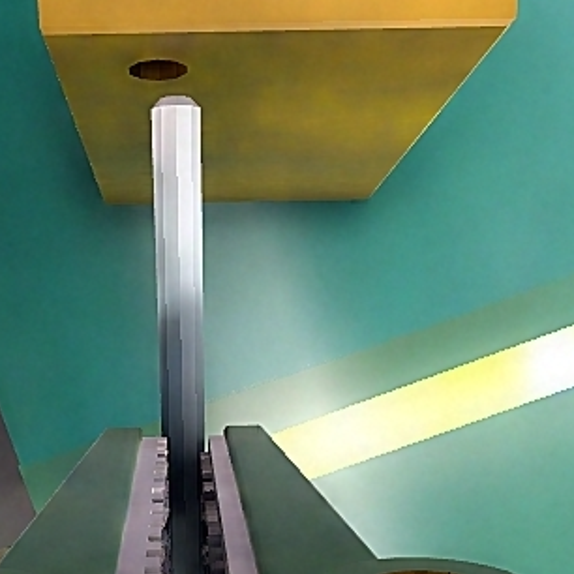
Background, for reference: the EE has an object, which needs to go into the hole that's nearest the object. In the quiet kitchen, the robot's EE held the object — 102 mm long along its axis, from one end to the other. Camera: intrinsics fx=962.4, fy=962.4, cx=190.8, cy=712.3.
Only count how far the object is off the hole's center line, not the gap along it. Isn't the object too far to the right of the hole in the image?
Yes
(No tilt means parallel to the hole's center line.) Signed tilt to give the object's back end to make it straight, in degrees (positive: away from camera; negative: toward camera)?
-6°
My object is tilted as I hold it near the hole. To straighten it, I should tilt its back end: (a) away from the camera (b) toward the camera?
b
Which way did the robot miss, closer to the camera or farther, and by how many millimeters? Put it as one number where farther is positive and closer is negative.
-1.8 mm
